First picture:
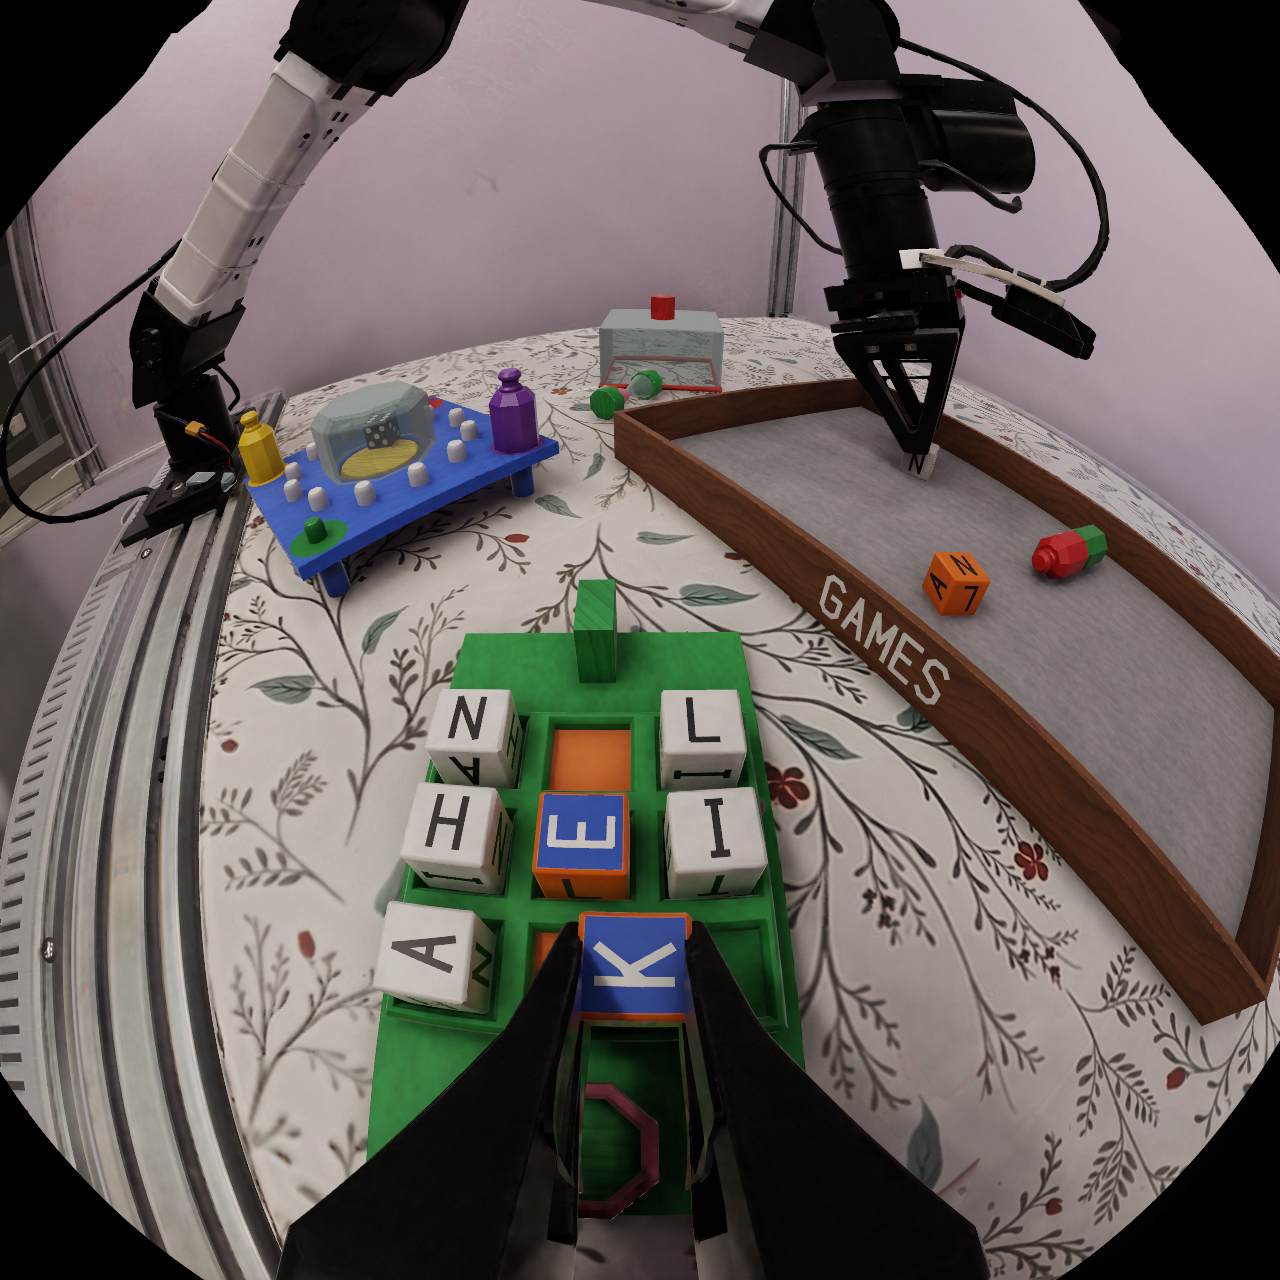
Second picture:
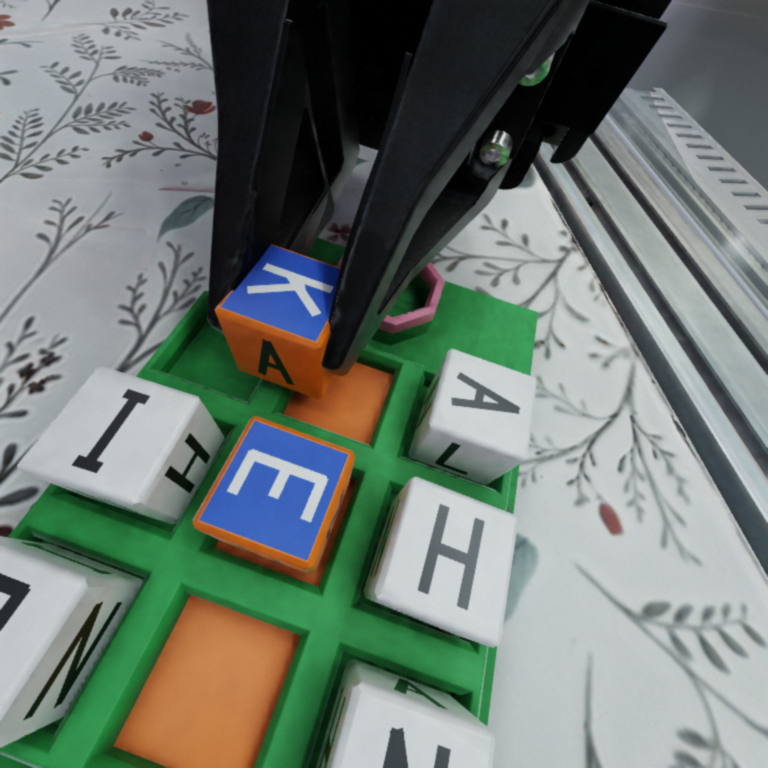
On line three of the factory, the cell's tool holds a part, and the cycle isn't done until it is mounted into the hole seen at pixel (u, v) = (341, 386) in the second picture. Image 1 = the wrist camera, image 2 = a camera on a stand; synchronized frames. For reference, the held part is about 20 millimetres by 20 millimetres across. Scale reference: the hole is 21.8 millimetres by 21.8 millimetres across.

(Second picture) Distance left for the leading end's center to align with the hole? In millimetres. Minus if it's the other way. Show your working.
Leading end at (298, 351), hole at (341, 386)
Gap along the axis ≈ 5.3 mm
Pushed straight in, it lands at (299, 363)
Its miss has a component of 41.4 px left
Scale that way ≈ 4.24 px/mm
Offset = 41.4 / 4.24 = 9.8 mm
=> -9.8

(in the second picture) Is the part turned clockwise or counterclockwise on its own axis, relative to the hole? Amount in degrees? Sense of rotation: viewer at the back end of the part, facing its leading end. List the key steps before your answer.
Across its leading end, its midline runs from (258, 336) to (339, 366)
Matched to the hole, that would run from (257, 337) to (339, 365)
So it's rolled about 1° clockwise
=> 1 deg clockwise

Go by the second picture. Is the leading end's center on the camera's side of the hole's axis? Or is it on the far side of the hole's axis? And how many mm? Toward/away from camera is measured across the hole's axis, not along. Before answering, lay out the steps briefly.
Leading end at (298, 351), hole at (341, 386)
Gap along the axis ≈ 5.3 mm
Pushed straight in, it lands at (299, 363)
Its miss has a component of 23.0 px away from the camera
Scale that way ≈ 3.6 px/mm
Offset = 23.0 / 3.6 = 6.4 mm
=> 6.4 mm to the far side
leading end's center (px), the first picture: (634, 981)
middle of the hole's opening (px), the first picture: (580, 975)
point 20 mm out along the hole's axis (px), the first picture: (569, 958)
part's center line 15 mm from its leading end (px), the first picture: (634, 969)
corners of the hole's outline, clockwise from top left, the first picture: (529, 923), (634, 925), (635, 1027), (523, 1023)
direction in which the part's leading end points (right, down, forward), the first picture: [-0.01, 0.71, 0.70]
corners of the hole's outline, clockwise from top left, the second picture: (314, 333), (401, 363), (372, 446), (273, 411)
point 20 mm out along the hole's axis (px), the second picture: (345, 335)
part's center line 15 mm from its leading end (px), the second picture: (292, 307)
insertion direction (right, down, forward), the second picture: [-0.14, 0.48, 0.86]
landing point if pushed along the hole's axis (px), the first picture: (634, 984)
